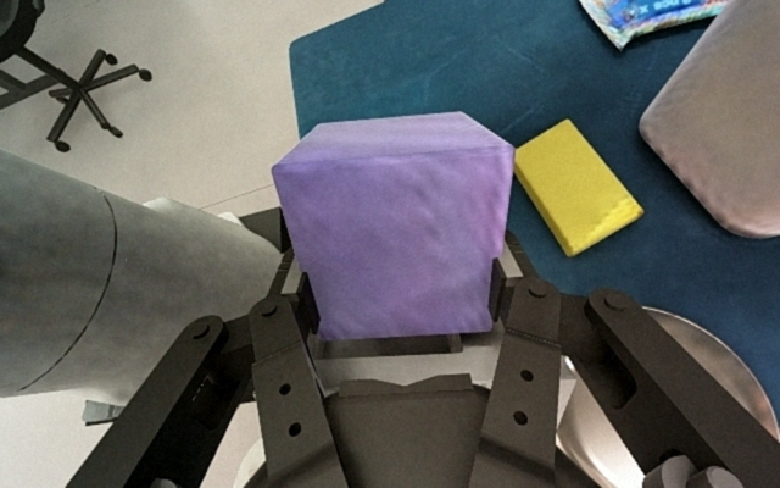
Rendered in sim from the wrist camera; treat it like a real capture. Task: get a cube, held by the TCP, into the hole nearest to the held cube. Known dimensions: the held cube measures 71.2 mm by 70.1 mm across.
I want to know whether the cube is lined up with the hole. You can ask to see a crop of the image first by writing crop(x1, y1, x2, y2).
crop(220, 80, 570, 430)
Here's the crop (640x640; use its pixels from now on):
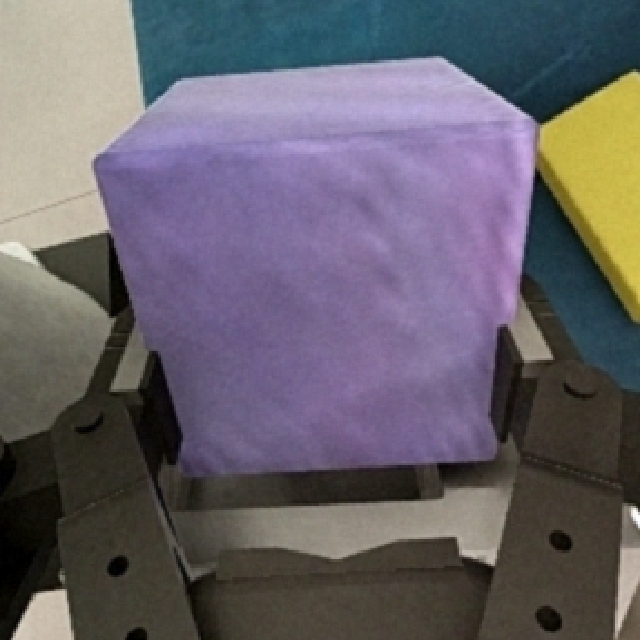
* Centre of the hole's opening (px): (296, 404)
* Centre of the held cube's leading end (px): (330, 371)
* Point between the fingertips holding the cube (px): (325, 298)
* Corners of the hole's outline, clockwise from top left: (196, 341), (398, 330), (446, 499), (145, 513)
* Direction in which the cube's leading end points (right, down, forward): [0.08, 0.85, 0.52]
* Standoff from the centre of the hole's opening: 15 mm
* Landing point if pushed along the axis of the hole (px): (332, 411)
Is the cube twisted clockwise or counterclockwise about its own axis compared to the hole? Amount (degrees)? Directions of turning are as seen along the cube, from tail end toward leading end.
0.7° clockwise
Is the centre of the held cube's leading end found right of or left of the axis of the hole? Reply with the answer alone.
Right
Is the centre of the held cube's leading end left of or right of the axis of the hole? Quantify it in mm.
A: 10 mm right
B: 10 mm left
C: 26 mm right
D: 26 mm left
A
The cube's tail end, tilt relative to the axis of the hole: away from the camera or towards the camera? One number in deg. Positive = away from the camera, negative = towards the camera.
-1.3
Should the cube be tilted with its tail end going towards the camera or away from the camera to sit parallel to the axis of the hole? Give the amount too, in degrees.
1.3° away
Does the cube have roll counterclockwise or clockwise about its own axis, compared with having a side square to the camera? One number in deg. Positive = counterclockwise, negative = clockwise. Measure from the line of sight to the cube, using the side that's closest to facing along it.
-0.6
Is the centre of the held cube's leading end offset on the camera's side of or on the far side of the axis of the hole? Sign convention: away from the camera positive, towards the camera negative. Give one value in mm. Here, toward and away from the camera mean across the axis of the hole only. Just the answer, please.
-4
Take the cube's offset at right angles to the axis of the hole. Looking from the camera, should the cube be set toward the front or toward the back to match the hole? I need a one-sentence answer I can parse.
It should be set toward the back.
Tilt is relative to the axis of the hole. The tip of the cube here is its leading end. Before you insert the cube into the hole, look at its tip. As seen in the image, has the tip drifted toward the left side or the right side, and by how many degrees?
The right side, 1.5 degrees
